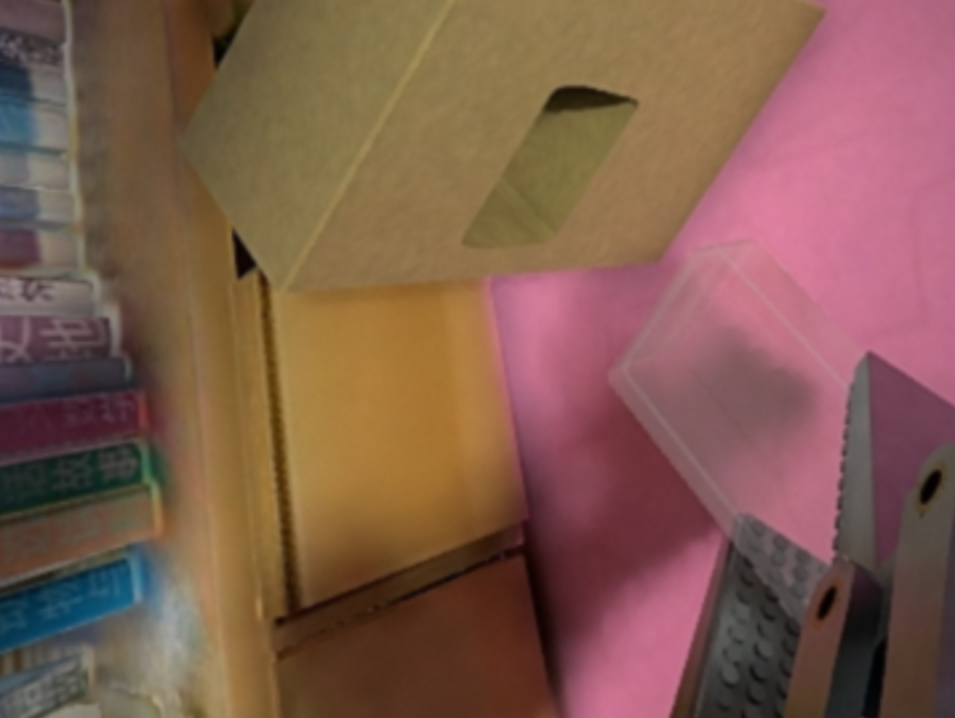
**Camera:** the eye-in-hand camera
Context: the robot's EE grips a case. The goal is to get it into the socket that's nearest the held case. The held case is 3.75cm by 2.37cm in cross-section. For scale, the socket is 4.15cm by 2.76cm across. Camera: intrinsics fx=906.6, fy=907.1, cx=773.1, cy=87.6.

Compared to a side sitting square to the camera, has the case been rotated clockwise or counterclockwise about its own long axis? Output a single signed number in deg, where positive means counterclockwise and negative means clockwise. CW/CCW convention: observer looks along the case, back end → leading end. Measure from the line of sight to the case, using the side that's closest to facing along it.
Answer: 34

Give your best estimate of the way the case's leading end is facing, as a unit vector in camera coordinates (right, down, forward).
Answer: [-0.66, -0.61, 0.44]

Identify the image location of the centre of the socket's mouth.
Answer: (553, 170)

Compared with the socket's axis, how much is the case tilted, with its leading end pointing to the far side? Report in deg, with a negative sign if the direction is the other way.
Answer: -1

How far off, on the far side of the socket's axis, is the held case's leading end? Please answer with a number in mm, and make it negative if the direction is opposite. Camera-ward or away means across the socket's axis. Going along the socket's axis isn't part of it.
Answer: 16.9

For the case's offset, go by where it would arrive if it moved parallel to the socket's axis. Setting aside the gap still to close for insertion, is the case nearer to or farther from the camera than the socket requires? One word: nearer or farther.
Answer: farther

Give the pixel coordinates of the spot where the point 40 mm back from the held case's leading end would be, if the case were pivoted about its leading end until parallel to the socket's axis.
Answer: (814, 442)

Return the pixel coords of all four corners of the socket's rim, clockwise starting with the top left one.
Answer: (558, 81), (644, 97), (549, 245), (455, 249)

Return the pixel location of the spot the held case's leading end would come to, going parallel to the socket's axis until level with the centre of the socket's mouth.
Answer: (581, 200)

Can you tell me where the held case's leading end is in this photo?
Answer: (678, 301)

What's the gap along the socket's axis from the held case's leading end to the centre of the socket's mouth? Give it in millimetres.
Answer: 33.8 mm

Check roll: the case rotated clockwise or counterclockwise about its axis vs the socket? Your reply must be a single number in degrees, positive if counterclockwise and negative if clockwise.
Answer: 6

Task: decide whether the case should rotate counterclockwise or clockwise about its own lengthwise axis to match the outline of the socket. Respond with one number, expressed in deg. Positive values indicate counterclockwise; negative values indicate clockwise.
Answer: -6

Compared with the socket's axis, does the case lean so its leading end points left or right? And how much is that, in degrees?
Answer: right, 3°
